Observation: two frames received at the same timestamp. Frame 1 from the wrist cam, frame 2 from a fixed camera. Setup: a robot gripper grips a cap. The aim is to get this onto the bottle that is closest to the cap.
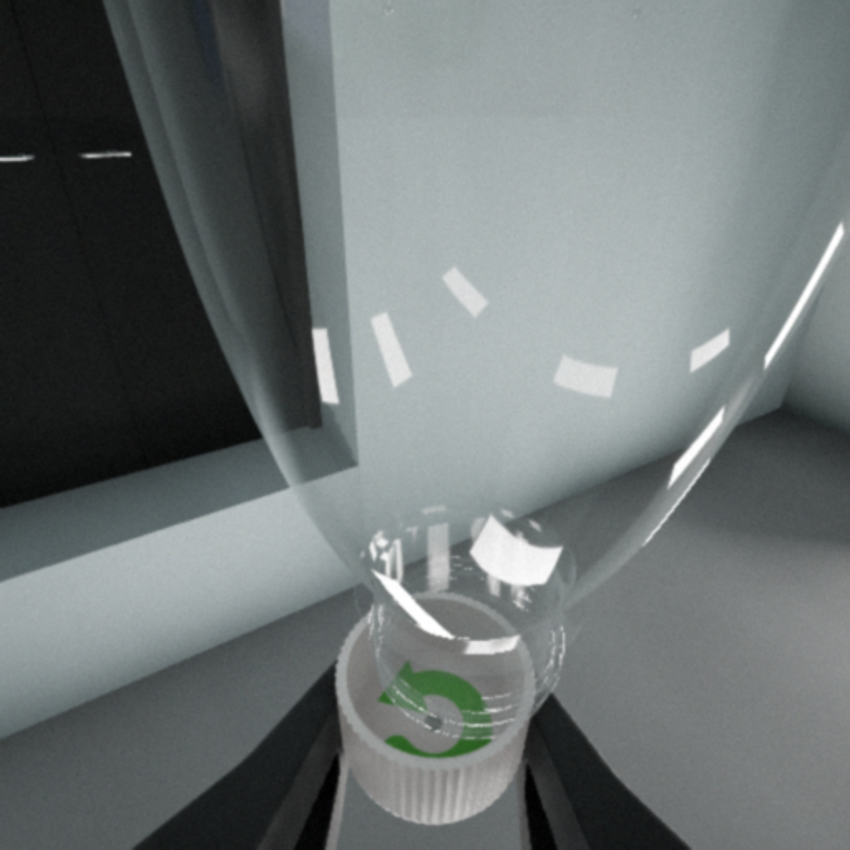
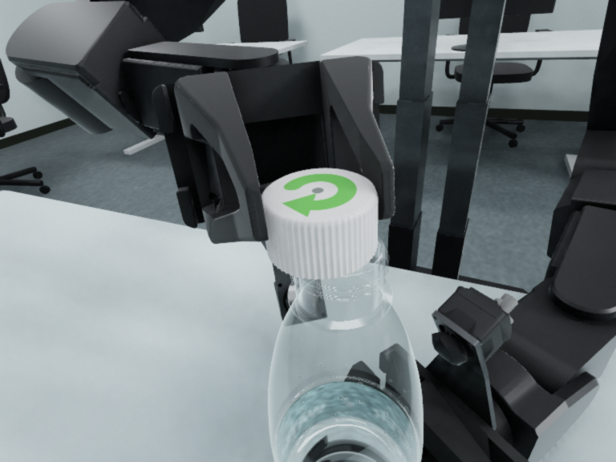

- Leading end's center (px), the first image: (435, 667)
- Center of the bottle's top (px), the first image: (464, 656)
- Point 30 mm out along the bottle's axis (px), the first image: (457, 763)
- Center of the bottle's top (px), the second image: (337, 247)
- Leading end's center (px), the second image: (321, 243)
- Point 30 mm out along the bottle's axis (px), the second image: (334, 148)
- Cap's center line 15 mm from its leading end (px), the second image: (318, 197)
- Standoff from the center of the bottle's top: 2.0 mm
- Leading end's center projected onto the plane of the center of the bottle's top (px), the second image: (322, 248)
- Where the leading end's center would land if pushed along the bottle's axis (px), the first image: (435, 659)
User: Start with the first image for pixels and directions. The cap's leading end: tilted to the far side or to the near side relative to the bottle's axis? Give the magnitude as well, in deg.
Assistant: Near side, 1 degree
